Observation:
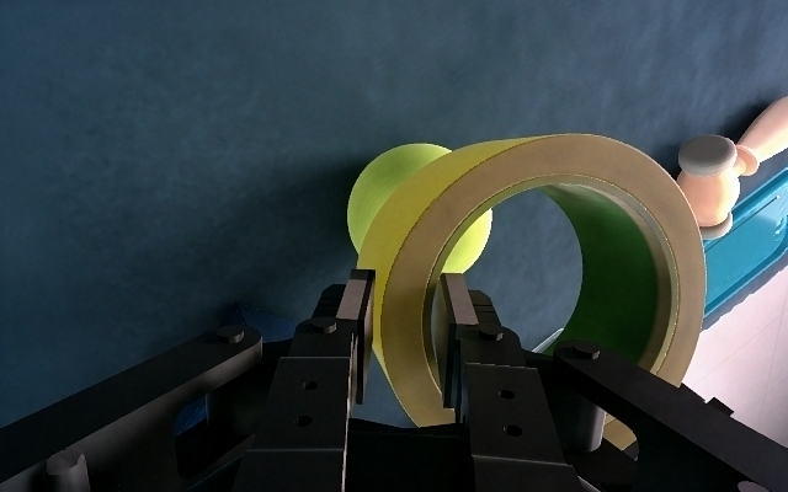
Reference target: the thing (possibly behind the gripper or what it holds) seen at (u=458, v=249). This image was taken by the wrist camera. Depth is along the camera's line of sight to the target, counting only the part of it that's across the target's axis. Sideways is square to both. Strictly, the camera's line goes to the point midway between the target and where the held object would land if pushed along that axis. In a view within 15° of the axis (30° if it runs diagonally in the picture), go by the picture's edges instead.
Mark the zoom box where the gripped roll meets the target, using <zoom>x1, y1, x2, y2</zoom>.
<zoom>260, 0, 720, 460</zoom>
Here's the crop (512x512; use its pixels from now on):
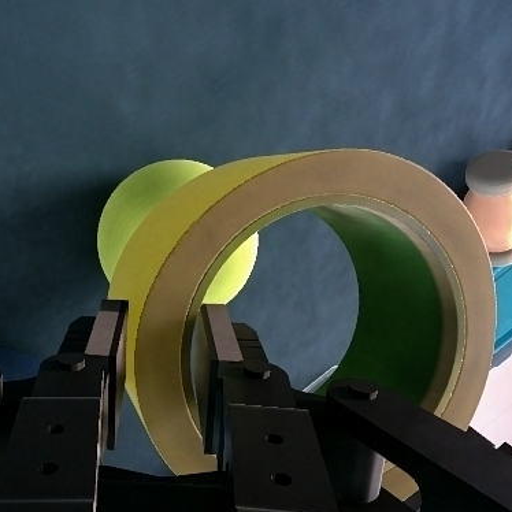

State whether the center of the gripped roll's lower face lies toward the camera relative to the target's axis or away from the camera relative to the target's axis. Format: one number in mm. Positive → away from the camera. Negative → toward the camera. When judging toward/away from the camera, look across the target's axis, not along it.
0.4

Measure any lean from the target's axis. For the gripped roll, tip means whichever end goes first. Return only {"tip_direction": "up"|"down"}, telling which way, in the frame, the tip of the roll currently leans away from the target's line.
{"tip_direction": "down"}

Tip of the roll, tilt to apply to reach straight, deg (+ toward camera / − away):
26°

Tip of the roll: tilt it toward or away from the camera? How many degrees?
Toward, 26°

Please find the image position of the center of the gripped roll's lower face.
[258, 309]

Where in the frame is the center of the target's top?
[220, 277]

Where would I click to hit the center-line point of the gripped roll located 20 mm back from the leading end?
[283, 322]

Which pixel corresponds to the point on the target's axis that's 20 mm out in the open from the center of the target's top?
[253, 305]

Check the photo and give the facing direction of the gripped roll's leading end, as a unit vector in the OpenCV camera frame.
[-0.21, -0.15, 0.97]

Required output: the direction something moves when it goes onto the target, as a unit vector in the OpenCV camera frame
[-0.47, -0.47, 0.75]

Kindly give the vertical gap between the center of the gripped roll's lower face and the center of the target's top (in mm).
22.5 mm

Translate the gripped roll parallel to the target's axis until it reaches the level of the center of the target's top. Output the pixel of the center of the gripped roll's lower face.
[221, 277]

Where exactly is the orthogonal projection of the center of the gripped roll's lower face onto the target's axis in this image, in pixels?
[257, 309]

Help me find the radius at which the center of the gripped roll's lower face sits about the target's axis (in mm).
0.4 mm
